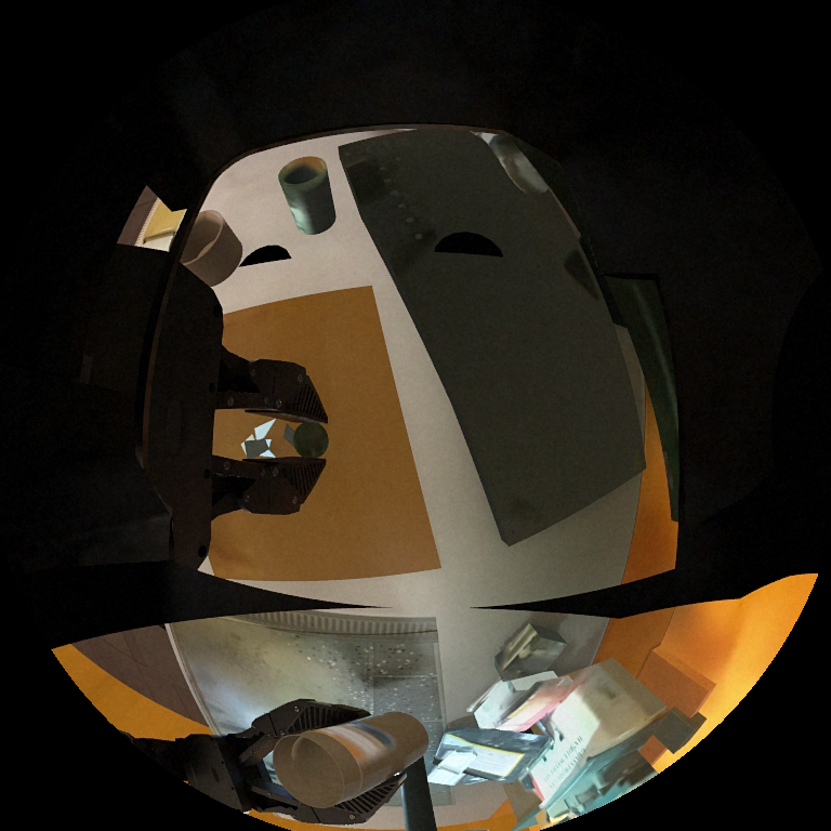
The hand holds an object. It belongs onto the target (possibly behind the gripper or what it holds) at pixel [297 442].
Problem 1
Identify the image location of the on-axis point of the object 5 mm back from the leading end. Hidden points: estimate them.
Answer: (309, 440)
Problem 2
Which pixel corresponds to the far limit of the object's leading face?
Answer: (297, 441)
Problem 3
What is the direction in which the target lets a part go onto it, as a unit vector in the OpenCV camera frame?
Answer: [-0.10, 0.05, 0.99]
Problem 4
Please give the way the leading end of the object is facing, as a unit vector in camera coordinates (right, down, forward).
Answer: [0.16, -0.01, 0.99]
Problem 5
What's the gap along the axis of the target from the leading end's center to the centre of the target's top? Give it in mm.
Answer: Hard to tell from this far: probably 0 to 21 mm. A closer look would help.
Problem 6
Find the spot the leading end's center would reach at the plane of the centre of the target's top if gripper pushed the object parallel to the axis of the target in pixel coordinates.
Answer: (315, 439)
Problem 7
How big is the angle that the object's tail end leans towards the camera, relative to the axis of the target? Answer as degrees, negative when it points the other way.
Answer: -15
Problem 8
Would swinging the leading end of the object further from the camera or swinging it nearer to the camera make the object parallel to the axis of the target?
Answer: further
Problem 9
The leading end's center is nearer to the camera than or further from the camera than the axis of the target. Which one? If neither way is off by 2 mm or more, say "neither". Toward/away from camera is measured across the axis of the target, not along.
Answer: nearer
